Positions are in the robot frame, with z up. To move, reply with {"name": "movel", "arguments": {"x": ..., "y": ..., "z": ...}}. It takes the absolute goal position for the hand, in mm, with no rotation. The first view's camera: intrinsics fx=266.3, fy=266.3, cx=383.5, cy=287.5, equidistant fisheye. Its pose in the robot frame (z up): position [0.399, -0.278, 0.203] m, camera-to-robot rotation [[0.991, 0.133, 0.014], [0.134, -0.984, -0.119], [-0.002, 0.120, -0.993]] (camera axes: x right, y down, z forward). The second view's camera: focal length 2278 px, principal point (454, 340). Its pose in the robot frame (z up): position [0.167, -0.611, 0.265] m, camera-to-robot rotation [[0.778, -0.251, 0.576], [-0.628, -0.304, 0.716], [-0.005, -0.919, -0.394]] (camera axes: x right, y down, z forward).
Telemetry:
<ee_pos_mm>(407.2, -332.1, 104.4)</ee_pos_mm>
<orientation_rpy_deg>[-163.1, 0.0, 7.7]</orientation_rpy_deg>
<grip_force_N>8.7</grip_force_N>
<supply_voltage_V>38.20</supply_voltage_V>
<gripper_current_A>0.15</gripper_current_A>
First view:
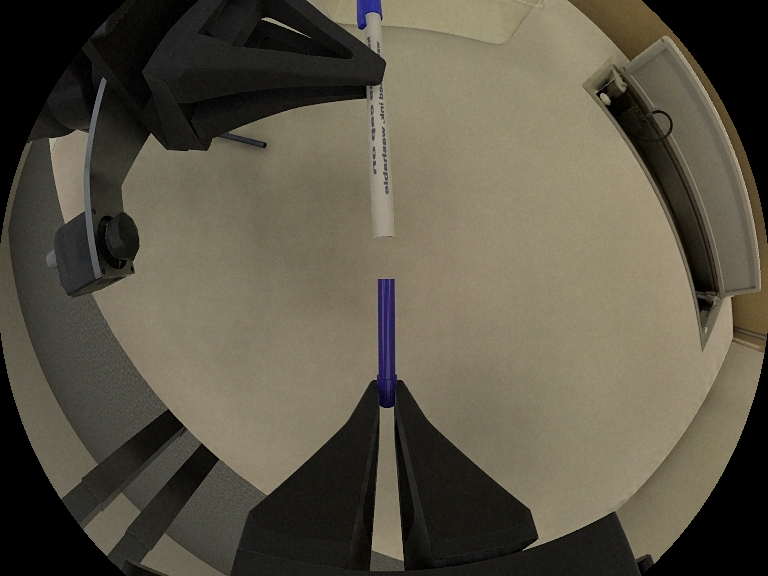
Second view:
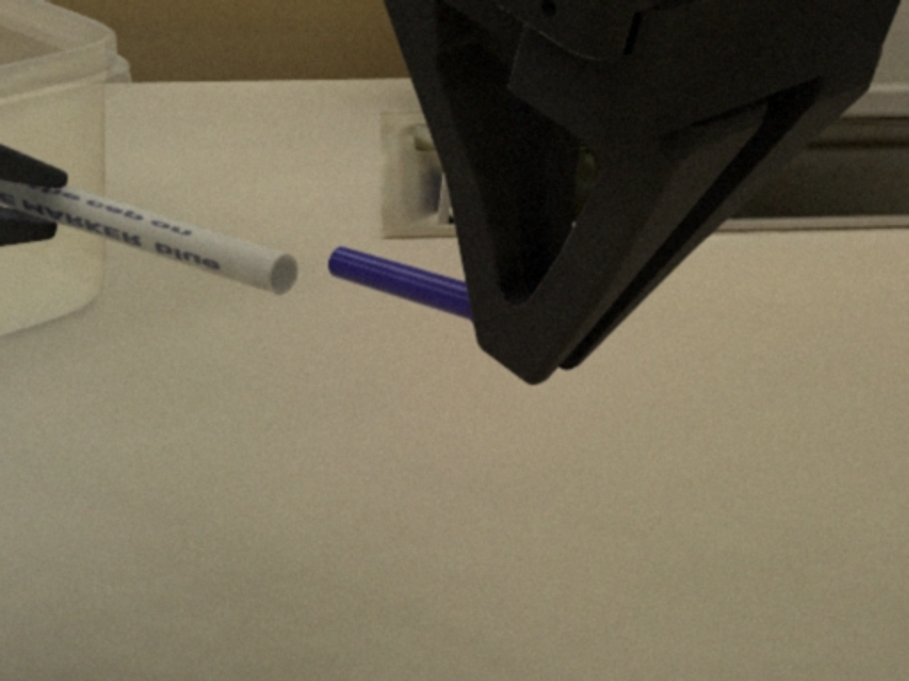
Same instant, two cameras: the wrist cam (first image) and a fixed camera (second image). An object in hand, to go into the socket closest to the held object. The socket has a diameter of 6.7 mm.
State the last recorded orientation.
[-163.1, 0.0, 7.7]
